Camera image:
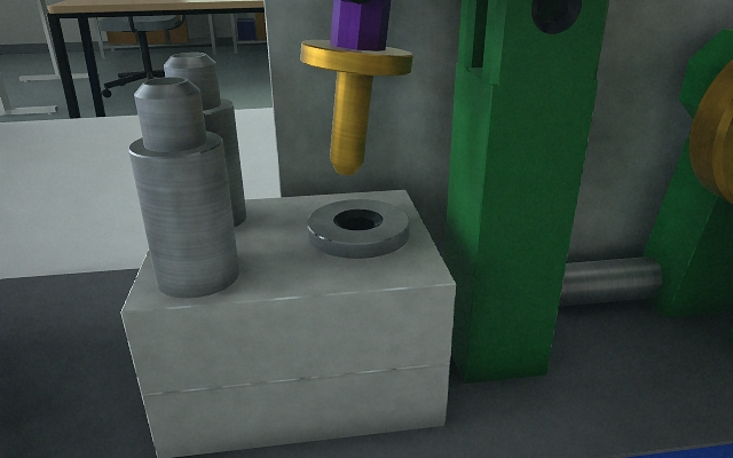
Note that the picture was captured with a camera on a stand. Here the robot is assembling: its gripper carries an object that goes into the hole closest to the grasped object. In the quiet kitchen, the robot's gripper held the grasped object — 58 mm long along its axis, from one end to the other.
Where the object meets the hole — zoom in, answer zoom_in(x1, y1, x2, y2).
zoom_in(130, 0, 430, 300)
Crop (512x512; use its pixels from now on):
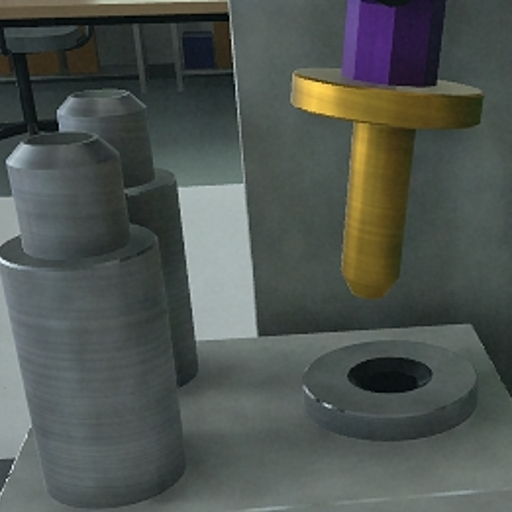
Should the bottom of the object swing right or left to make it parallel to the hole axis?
right
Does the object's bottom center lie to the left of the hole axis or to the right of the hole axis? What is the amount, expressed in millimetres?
2.8 mm left
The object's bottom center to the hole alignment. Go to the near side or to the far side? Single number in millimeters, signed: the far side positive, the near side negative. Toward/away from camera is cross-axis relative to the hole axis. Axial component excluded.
+4.5
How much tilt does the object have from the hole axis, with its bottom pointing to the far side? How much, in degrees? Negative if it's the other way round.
-3
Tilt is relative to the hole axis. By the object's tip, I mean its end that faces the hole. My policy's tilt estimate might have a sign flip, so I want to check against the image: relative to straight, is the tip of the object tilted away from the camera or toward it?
The tip is tilted toward the camera.
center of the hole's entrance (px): x=390, y=374
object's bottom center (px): x=368, y=293
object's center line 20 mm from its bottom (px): x=382, y=145
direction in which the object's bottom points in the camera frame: [-0.11, 0.91, 0.39]
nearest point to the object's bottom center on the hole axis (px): x=388, y=281
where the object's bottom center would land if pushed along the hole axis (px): x=371, y=388
